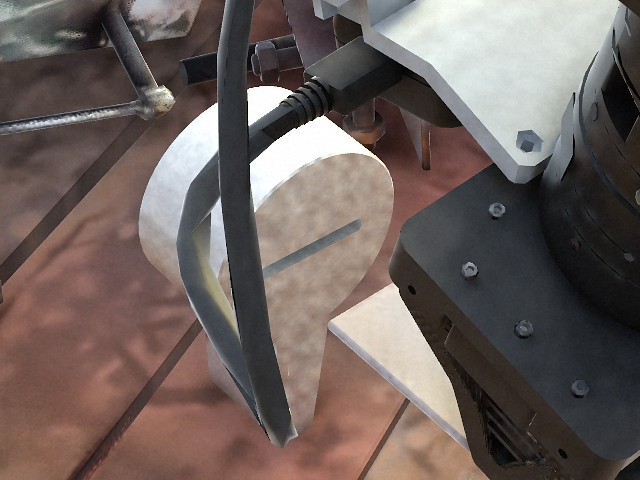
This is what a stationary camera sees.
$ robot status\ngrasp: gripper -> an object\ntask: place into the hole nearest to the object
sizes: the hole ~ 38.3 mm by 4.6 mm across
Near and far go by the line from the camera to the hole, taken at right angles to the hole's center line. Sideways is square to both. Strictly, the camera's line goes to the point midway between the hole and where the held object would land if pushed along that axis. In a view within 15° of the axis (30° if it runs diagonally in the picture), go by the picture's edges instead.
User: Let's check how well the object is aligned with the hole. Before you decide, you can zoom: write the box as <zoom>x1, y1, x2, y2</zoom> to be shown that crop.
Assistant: <zoom>180, 120, 500, 440</zoom>
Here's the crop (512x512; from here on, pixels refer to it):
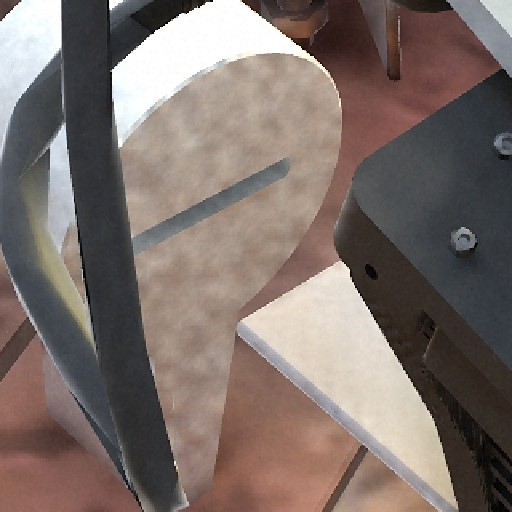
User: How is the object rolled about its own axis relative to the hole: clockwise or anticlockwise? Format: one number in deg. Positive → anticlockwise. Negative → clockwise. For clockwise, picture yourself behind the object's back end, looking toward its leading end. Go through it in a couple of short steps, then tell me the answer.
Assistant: Across its leading end, its midline runs from (235, 328) to (399, 229)
Matched to the hole, that would run from (235, 323) to (398, 234)
So it's rolled about 4° anticlockwise
=> 4
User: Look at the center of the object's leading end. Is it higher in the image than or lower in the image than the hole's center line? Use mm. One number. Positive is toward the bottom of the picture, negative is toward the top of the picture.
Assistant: -3.4
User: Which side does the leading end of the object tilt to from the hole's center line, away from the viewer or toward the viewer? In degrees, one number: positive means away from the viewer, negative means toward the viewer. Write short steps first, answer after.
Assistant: If it were straight, the object would be seen about 59° from end-on
It's seen about 58° from end-on
Its back end leans 59 - 58 = 1° toward the viewer, so its leading end points away from the viewer
=> 1
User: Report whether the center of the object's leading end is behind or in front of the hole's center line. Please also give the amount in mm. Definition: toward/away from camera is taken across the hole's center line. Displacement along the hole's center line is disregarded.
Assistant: behind, 5.0 mm
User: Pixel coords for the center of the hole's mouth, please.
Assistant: (205, 209)
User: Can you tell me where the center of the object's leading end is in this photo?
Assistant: (318, 278)
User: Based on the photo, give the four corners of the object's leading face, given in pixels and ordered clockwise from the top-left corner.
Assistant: (235, 322), (399, 223), (399, 235), (235, 334)
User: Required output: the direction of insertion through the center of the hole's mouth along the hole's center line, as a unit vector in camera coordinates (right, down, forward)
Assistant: [-0.64, -0.54, 0.55]
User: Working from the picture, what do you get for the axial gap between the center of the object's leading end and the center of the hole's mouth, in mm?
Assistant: 23.2 mm
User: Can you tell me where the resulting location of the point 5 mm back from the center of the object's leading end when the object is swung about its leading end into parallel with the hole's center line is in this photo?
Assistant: (338, 294)
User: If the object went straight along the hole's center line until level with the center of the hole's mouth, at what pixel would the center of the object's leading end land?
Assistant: (230, 204)
